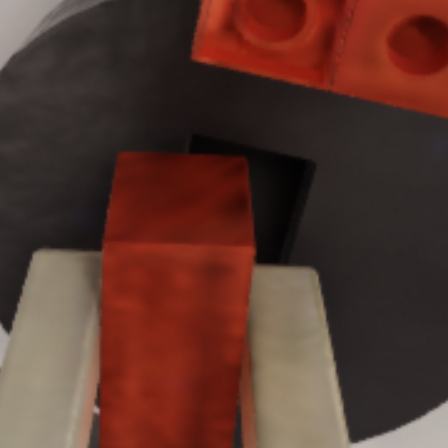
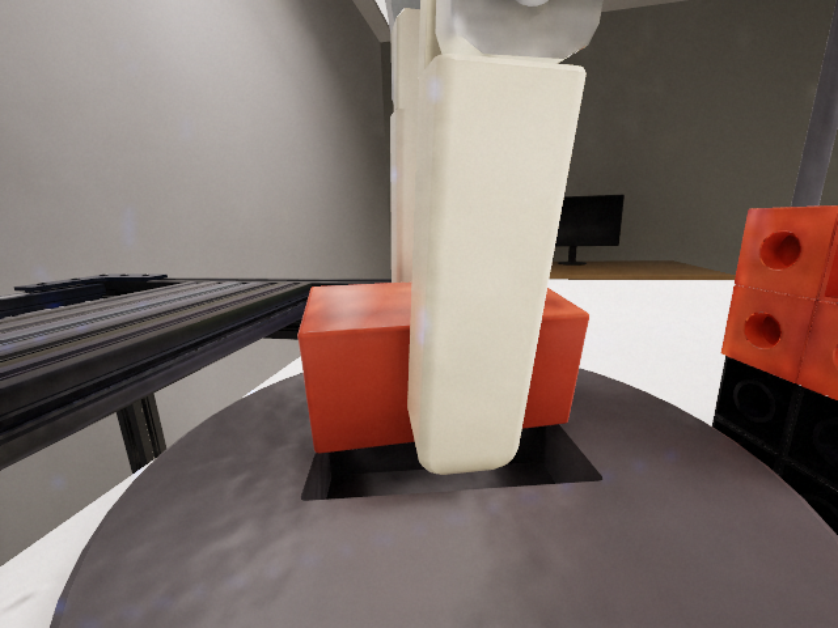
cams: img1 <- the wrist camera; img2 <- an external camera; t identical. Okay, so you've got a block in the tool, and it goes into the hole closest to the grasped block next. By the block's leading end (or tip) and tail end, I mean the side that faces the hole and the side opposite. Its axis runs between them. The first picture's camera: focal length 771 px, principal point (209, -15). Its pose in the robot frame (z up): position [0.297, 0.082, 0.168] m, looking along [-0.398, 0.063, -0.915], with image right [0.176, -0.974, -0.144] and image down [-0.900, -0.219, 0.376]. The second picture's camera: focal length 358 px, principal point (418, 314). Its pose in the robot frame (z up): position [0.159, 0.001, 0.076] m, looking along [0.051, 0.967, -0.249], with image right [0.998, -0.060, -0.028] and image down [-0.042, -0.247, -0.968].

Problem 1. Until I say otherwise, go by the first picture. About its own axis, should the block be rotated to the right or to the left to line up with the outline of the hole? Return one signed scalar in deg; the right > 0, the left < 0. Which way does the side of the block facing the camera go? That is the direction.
6
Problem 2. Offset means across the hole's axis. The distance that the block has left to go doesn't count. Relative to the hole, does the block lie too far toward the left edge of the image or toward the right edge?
It lies too far toward the left edge.
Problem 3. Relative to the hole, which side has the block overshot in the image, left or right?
Left
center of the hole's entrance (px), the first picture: (227, 252)
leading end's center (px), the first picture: (175, 260)
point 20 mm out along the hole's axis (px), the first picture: (215, 317)
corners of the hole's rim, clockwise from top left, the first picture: (188, 131), (317, 162), (261, 358), (148, 329)
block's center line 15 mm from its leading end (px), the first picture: (173, 310)
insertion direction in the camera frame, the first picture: [0.14, -0.38, 0.92]
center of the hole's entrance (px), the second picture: (445, 446)
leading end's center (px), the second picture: (435, 401)
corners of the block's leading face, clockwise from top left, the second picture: (322, 382), (519, 364), (569, 424), (312, 455)
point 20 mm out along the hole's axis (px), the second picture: (444, 367)
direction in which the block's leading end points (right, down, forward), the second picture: [0.00, 0.92, 0.39]
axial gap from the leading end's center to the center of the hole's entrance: 6 mm
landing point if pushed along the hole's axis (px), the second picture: (435, 420)
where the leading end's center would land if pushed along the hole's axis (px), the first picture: (179, 243)
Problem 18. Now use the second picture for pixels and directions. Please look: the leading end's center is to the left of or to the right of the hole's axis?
left
